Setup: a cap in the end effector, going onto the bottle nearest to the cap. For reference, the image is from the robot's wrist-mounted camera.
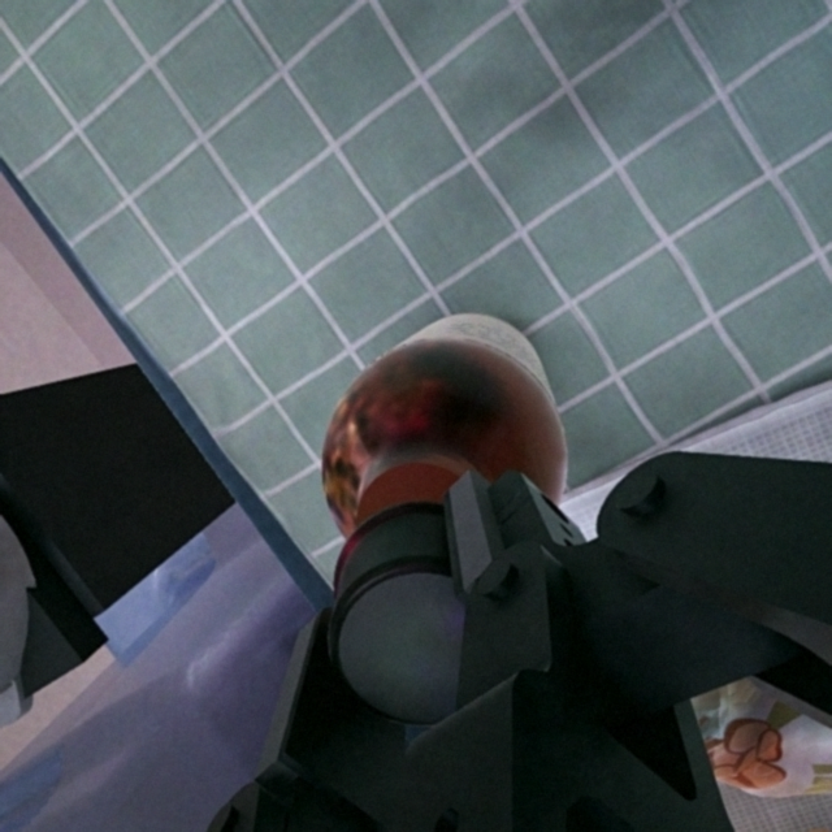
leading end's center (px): (423, 583)
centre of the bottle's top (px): (420, 526)
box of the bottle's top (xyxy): [355, 462, 487, 587]
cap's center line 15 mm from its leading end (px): (422, 628)
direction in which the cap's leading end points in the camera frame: [0.01, -0.24, 0.97]
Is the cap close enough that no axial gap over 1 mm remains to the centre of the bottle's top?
no
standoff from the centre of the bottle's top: 7.6 mm
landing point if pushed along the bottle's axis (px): (428, 565)
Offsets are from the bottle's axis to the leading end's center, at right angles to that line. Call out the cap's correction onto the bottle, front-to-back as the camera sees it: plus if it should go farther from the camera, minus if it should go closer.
-7.6 mm
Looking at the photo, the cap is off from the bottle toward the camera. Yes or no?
No
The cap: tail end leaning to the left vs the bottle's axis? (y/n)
no
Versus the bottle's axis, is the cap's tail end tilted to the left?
no
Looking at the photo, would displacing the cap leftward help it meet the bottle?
Yes
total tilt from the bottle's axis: 8°
